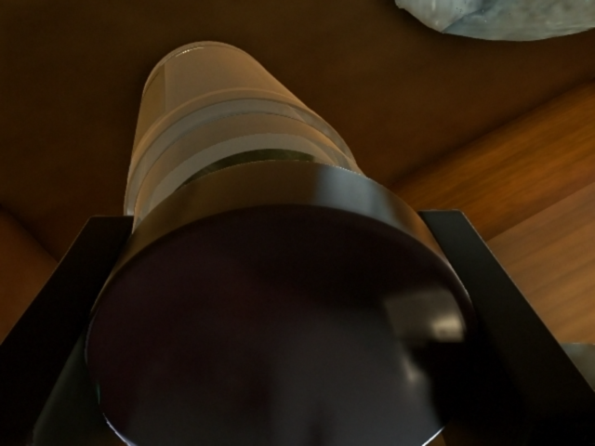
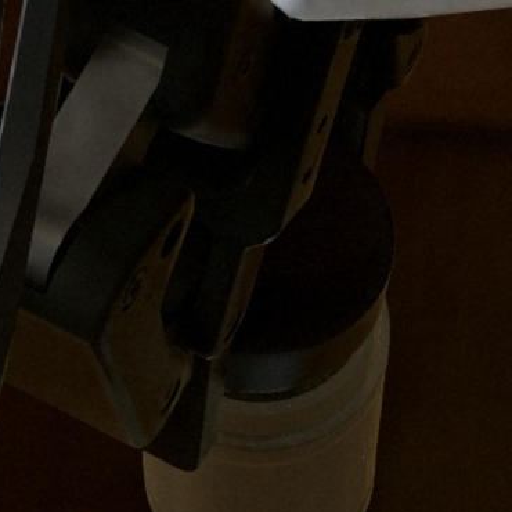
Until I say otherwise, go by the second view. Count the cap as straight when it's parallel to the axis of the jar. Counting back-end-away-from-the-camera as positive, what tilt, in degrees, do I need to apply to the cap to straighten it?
-11 degrees
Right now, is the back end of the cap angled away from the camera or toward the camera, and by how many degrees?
Away from the camera, 11 degrees
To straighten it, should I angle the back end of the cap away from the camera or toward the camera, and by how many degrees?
Toward the camera, 11 degrees
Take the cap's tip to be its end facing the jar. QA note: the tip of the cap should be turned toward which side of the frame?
Right
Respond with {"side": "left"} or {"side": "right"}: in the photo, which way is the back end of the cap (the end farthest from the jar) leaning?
{"side": "right"}
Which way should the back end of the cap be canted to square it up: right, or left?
It should be canted left.
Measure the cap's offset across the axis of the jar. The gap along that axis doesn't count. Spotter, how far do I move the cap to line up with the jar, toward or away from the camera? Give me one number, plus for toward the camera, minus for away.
+1 mm
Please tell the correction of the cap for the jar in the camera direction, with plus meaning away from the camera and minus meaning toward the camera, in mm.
-1 mm
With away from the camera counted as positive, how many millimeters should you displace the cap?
-1 mm
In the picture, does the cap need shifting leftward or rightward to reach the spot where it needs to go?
It needs shifting rightward.
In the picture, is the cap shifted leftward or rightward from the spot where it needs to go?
It's shifted leftward.
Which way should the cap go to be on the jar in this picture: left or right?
right
